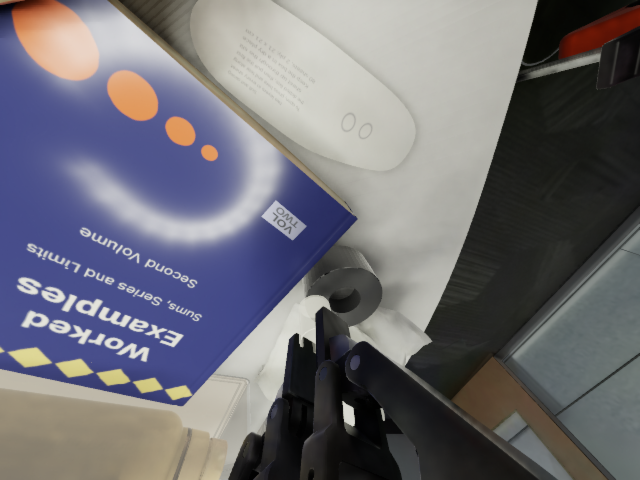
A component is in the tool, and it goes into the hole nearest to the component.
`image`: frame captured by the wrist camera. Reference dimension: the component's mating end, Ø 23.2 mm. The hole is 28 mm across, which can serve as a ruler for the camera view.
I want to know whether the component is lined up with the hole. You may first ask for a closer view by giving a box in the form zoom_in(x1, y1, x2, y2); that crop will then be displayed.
zoom_in(240, 220, 390, 370)
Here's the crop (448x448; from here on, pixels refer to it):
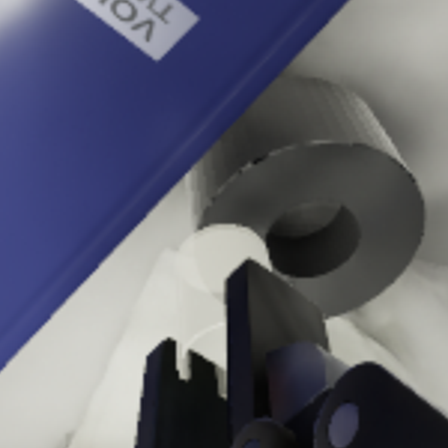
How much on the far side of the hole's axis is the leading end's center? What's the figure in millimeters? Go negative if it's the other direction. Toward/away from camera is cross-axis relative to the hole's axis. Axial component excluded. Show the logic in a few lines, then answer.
Leading end at [221, 258], hole at [312, 240]
Gap along the axis ≈ 16.5 mm
Pushed straight in, it lands at [213, 214]
Its miss has a component of 51.8 px closer to the camera
Scale that way ≈ 2.77 px/mm
Offset = 51.8 / 2.77 = 18.7 mm
So: -18.7
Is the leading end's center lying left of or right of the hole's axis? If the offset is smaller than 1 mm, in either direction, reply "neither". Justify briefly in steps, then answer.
Leading end at [221, 258], hole at [312, 240]
Gap along the axis ≈ 16.5 mm
Pushed straight in, it lands at [213, 214]
Its miss has a component of 88.6 px left
Scale that way ≈ 3.63 px/mm
Offset = 88.6 / 3.63 = 24.4 mm
So: left
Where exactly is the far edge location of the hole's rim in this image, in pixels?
[320, 275]
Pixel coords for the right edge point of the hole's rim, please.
[360, 227]
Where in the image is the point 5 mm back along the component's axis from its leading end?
[223, 273]
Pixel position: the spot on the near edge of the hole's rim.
[304, 203]
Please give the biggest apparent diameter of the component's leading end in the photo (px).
93
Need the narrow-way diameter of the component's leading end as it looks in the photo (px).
68
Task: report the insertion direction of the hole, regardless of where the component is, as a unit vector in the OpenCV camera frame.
[-0.14, -0.44, 0.89]
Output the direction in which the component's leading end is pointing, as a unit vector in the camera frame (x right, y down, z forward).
[-0.12, -0.45, 0.89]
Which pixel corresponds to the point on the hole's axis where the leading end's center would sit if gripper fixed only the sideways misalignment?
[328, 284]
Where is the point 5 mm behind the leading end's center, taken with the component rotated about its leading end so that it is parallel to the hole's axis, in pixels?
[223, 273]
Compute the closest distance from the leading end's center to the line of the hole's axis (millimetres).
30.7
